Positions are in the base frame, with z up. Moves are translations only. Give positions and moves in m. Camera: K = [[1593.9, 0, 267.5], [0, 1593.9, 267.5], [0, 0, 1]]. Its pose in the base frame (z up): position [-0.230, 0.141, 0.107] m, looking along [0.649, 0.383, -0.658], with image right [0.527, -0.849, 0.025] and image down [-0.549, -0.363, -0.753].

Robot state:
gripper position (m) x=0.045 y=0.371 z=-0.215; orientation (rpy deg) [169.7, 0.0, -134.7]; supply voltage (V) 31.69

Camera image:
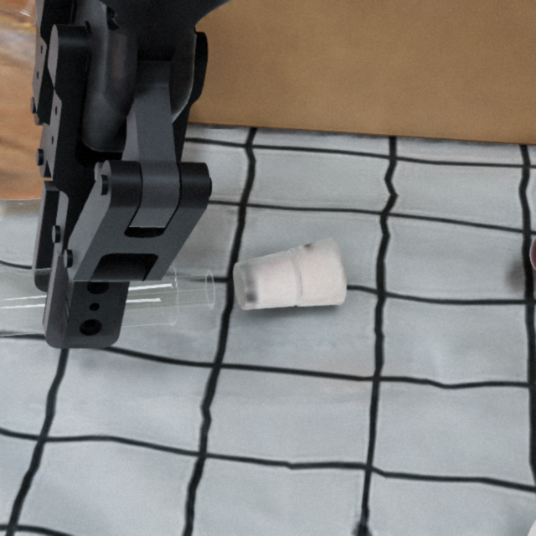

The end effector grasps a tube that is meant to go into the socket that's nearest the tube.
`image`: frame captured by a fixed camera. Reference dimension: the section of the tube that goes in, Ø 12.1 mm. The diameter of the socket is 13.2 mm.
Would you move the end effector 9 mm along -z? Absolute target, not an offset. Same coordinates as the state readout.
x=0.045 y=0.371 z=-0.224
